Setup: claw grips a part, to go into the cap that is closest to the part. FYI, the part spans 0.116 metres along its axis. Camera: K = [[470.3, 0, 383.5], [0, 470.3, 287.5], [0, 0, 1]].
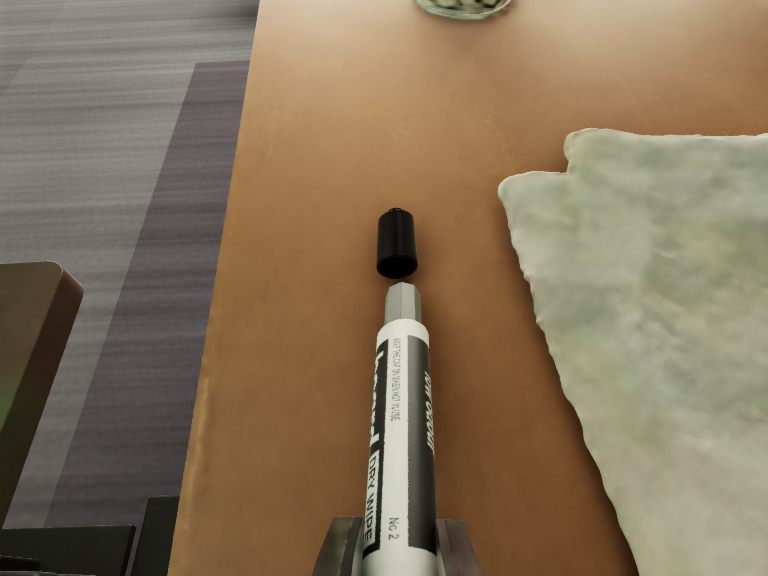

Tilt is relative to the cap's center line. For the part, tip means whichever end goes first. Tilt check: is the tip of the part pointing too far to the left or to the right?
right
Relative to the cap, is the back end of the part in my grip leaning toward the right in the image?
No
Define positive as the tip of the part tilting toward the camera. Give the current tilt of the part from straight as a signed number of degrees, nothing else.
-21
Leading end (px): (403, 295)
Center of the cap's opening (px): (397, 267)
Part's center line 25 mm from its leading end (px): (402, 338)
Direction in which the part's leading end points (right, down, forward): [0.04, -0.59, 0.81]
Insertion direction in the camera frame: [-0.01, -0.83, 0.55]
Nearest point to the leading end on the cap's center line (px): (397, 296)
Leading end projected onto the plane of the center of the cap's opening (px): (402, 266)
